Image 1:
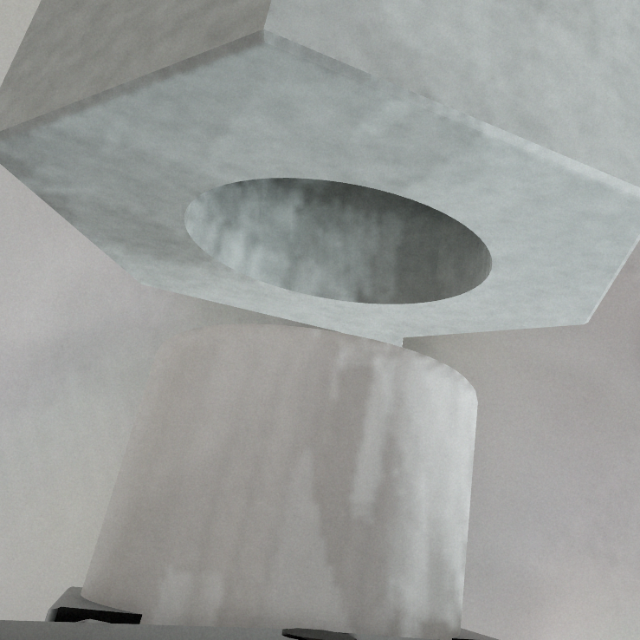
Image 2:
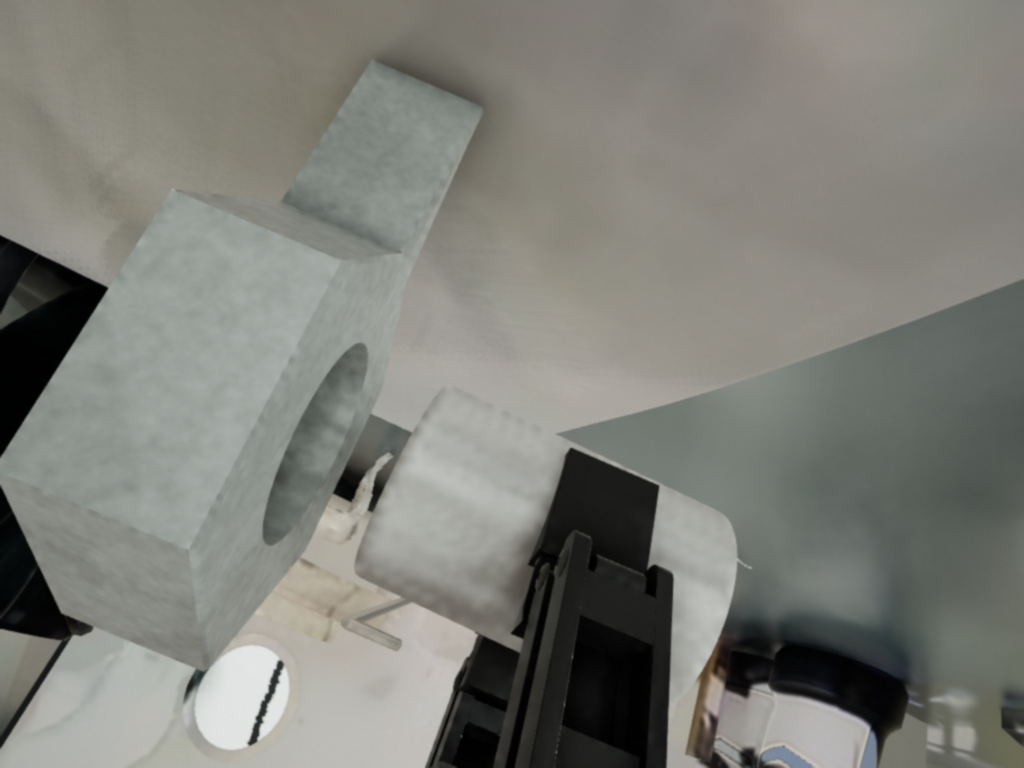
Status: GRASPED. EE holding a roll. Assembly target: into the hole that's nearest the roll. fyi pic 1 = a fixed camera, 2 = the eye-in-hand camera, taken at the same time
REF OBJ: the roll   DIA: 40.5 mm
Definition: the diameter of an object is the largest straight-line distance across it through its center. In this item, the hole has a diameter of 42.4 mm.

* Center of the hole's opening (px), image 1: [341, 253]
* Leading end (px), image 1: [322, 374]
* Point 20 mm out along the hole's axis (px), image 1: [316, 396]
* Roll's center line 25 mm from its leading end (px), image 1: [281, 594]
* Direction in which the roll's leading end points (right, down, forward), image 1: [0.10, -0.88, 0.47]
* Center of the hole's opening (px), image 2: [320, 442]
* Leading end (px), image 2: [401, 475]
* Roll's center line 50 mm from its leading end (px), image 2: [630, 583]
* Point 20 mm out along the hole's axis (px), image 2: [414, 481]
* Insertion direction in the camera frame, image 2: [-0.92, -0.39, -0.01]
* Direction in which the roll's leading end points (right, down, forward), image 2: [-0.90, -0.43, 0.00]
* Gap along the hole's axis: 17.1 mm
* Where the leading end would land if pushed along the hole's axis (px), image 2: [320, 441]
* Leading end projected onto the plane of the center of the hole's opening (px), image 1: [344, 253]
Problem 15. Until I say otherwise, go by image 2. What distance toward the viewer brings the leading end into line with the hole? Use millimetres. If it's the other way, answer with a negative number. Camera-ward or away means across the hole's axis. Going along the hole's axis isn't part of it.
-0.4
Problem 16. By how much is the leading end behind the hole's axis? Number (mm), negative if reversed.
-0.4
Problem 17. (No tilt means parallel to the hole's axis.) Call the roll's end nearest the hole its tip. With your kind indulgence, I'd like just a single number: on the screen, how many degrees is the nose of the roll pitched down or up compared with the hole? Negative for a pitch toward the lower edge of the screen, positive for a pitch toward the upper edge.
+3°
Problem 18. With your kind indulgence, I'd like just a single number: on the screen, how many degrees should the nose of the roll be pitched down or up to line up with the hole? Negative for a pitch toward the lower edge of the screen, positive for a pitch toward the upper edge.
-3°
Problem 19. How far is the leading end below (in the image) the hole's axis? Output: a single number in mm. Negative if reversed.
-0.1
